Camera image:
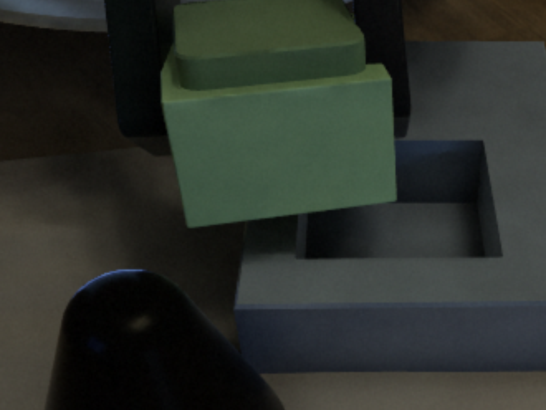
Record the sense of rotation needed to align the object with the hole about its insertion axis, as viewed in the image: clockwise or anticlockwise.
clockwise

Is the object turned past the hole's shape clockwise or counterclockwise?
counterclockwise

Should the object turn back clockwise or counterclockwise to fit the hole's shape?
clockwise

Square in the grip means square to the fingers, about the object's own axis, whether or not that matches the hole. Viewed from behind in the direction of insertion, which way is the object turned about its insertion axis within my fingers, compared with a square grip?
Anticlockwise

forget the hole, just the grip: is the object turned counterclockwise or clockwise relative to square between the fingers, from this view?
counterclockwise

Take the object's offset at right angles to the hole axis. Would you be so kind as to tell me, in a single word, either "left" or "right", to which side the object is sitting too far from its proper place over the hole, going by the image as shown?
left

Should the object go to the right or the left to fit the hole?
It should go to the right.

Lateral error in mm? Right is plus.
-18.9 mm

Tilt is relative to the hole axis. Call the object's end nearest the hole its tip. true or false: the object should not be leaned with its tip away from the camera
false

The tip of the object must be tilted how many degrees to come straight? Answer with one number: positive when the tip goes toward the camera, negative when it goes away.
-10°

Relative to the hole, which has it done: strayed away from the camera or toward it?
toward

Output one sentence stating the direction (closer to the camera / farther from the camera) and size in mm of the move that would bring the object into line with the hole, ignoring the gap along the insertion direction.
Move it 0.8 mm farther from the camera.

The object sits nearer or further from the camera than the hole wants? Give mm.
Nearer, 0.8 mm.

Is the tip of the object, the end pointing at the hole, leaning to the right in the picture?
Yes

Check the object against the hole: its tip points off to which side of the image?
Right

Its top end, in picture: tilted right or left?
left
